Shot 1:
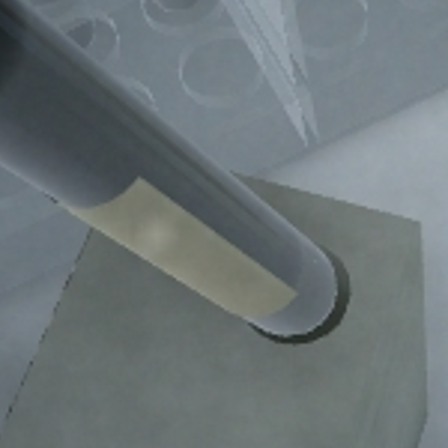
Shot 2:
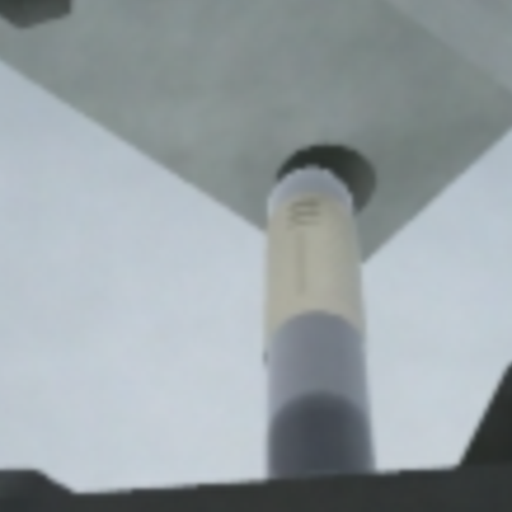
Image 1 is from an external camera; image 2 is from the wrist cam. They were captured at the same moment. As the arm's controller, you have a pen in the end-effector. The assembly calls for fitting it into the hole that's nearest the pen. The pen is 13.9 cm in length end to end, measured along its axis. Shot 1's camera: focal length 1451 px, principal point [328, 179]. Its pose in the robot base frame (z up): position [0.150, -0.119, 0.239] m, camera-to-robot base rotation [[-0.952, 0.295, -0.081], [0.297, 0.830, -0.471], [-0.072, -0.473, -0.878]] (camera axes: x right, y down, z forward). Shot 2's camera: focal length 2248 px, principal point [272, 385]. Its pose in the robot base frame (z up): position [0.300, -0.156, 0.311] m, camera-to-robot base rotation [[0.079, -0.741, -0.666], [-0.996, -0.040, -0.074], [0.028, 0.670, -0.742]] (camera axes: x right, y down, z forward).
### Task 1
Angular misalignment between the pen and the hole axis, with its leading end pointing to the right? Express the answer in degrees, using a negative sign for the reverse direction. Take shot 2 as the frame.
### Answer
0
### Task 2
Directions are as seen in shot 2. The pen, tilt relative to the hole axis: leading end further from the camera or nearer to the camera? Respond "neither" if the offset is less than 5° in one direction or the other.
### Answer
further
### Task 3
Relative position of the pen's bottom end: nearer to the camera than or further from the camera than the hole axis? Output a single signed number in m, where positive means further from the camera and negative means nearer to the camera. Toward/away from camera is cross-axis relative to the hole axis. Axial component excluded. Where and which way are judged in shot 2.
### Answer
-0.0002
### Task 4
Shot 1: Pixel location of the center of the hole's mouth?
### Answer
[295, 290]
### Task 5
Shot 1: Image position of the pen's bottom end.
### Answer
[298, 294]
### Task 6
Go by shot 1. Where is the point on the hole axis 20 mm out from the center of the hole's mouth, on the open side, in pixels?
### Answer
[275, 200]
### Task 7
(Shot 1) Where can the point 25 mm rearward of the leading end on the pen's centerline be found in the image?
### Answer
[196, 219]
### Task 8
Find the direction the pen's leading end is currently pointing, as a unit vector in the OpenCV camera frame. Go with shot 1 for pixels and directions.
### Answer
[0.33, 0.32, 0.89]
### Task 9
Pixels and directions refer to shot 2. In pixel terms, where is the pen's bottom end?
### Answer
[310, 200]
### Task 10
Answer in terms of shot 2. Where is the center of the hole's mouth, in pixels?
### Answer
[325, 185]
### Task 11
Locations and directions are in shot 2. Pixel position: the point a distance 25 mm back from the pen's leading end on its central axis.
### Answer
[313, 284]
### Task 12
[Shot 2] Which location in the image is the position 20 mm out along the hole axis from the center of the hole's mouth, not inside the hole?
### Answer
[334, 296]
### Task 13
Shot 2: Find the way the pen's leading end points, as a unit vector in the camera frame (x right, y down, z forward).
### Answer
[0.00, -0.42, 0.91]
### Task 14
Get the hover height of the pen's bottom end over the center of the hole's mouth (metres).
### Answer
0.0030
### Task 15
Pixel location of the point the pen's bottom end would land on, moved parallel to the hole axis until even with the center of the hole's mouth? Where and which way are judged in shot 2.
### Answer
[309, 185]
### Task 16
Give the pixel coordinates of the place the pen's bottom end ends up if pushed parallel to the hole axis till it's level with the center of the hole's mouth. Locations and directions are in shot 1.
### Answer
[301, 306]
